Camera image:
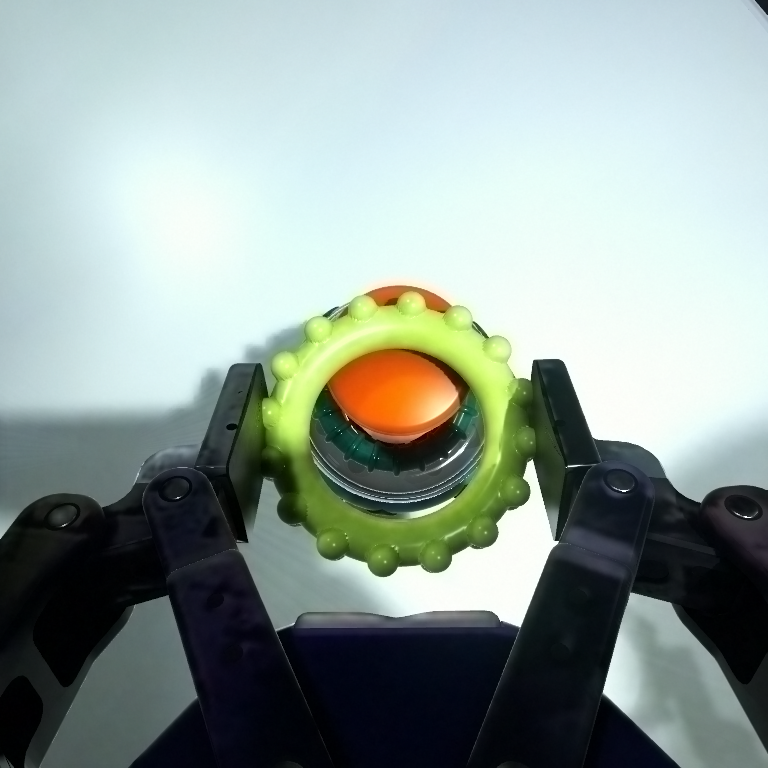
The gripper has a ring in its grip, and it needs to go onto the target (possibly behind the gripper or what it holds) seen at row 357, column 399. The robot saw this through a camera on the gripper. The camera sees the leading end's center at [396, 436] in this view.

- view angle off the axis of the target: 9°

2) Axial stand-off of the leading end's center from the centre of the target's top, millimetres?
Unclear when looking along the axis: probably 0 to 18 mm. A look from the side would help.

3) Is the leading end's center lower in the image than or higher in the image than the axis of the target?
lower

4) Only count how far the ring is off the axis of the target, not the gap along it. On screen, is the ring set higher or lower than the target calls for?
lower

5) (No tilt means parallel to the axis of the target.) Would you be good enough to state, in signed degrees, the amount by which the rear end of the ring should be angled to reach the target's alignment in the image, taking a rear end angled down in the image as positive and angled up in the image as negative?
+7°

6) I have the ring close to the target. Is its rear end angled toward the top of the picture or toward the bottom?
Top
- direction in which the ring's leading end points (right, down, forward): [0.01, 0.24, 0.97]

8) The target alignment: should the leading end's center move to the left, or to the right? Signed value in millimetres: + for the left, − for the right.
-1

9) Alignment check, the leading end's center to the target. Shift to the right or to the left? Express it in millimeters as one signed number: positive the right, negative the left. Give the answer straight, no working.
1
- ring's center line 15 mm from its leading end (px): [397, 425]
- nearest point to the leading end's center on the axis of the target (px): [400, 354]
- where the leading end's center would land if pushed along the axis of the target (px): [396, 437]
